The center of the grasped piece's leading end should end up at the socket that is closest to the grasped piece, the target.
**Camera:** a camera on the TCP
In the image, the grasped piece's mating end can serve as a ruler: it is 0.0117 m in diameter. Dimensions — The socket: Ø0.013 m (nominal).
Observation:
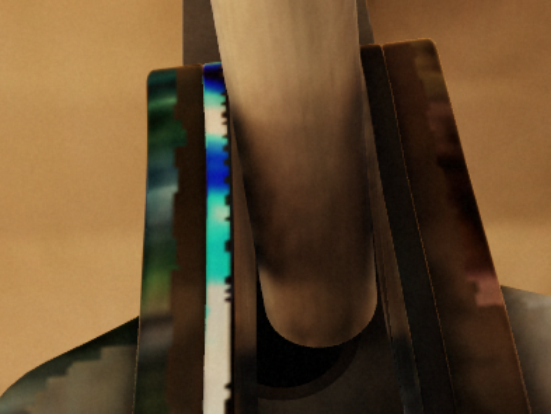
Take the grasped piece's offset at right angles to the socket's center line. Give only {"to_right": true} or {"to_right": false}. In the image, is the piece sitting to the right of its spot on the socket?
{"to_right": true}
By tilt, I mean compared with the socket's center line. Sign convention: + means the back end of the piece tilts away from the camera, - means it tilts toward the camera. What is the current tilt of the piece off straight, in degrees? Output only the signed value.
+9
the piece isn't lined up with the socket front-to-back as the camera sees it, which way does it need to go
forward, toward the camera
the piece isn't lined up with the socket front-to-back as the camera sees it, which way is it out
back, away from the camera
